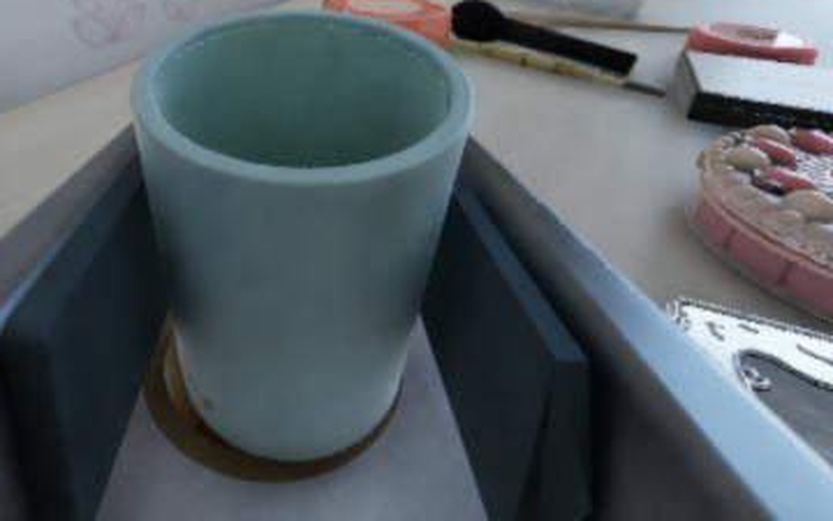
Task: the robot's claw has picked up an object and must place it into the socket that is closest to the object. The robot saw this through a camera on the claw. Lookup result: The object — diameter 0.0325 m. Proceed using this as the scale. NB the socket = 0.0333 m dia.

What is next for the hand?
Swing the object's upper end 9.3° away from the viewer, pivoting on its leading end. Move the object 0.0028 m to the left and 0.0020 m away from the viewer. Then guide it straight in.
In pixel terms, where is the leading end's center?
(290, 351)
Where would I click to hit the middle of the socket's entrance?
(272, 352)
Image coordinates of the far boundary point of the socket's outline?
(275, 279)
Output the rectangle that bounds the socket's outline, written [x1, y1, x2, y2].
[165, 279, 379, 456]
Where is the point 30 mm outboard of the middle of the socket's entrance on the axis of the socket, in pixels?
(273, 190)
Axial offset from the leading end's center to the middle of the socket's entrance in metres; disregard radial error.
0.0026 m
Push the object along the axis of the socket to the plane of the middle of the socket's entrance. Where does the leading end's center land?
(290, 363)
